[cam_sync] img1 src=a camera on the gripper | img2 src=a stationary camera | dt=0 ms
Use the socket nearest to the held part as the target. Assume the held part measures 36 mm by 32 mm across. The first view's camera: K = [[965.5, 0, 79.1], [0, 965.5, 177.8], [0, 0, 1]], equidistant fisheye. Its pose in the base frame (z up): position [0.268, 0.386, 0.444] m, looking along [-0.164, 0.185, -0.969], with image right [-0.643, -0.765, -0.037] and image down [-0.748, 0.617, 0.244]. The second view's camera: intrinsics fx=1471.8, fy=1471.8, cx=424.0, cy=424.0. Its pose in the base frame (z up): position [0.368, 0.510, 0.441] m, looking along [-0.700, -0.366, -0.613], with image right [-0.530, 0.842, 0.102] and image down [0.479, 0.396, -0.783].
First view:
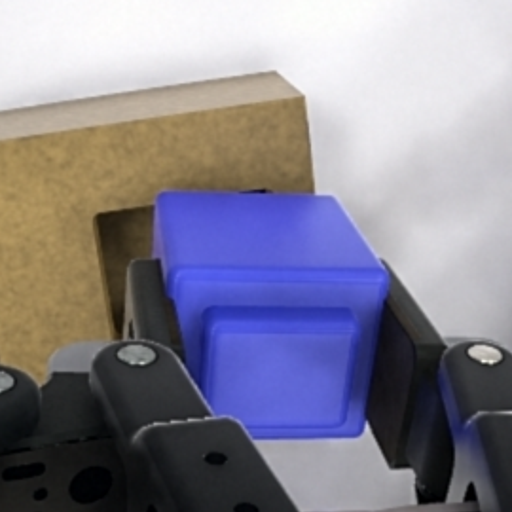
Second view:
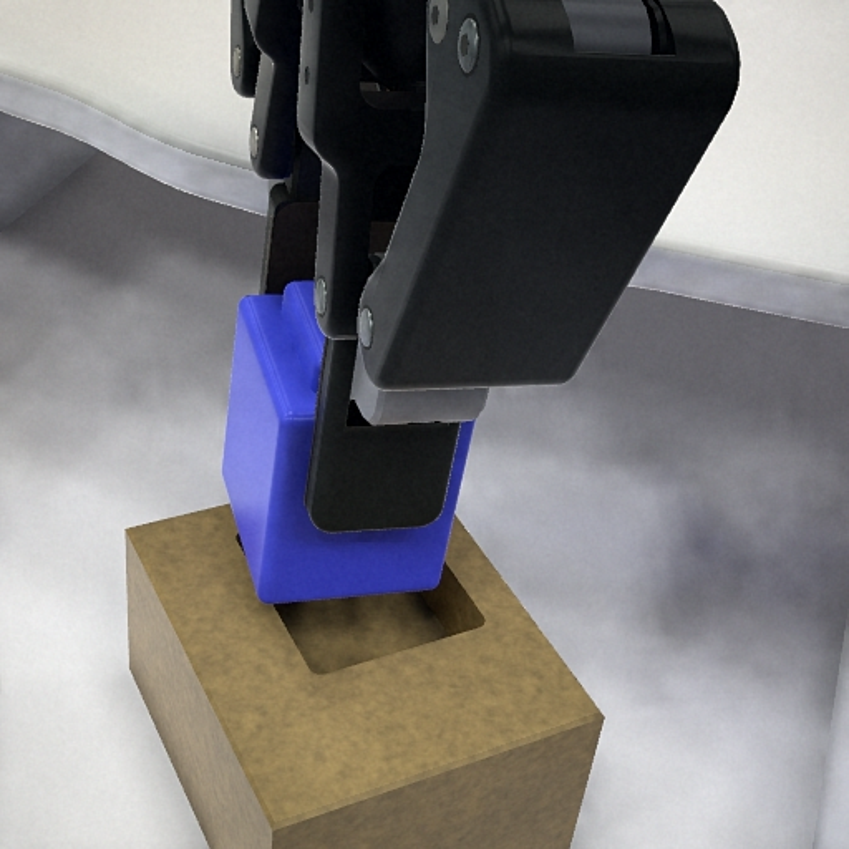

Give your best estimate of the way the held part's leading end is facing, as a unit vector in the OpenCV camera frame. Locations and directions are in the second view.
[-0.16, 0.80, 0.58]
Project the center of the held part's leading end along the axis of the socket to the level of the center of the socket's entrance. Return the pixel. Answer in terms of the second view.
(325, 544)
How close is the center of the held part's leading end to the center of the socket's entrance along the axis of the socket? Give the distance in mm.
3.1 mm
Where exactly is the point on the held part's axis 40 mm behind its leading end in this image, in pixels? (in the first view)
(274, 363)
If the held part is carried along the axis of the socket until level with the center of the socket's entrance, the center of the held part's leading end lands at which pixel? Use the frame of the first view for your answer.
(239, 261)
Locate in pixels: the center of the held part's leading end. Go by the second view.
(326, 531)
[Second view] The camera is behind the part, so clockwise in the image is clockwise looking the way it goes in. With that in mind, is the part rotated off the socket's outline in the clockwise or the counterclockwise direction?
It's rotated off in the clockwise direction.
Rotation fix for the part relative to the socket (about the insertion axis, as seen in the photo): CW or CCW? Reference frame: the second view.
CCW
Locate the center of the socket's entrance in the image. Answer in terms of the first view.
(193, 277)
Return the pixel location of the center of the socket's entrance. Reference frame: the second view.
(358, 577)
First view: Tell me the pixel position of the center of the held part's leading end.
(241, 266)
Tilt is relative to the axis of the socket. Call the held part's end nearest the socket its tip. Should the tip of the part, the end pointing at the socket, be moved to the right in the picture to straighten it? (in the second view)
Yes
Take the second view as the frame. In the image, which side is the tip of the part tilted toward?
Left
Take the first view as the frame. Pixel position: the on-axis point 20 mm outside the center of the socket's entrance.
(201, 315)
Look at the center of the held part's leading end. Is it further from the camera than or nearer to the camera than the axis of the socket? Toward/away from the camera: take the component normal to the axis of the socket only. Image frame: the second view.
further
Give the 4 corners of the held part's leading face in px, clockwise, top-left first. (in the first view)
(155, 188), (337, 192), (320, 338), (148, 336)
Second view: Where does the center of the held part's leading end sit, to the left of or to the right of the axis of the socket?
left
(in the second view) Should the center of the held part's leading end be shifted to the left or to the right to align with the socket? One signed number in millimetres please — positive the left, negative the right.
-6.3
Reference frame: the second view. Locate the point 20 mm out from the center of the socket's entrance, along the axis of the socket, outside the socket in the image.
(367, 491)
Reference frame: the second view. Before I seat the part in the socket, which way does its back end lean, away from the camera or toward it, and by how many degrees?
Away from the camera, by 2 degrees.
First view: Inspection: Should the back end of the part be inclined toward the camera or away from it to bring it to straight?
The back end should be inclined 4° toward the camera.
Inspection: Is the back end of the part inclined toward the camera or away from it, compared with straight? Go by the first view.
The back end is inclined 4° away from the camera.
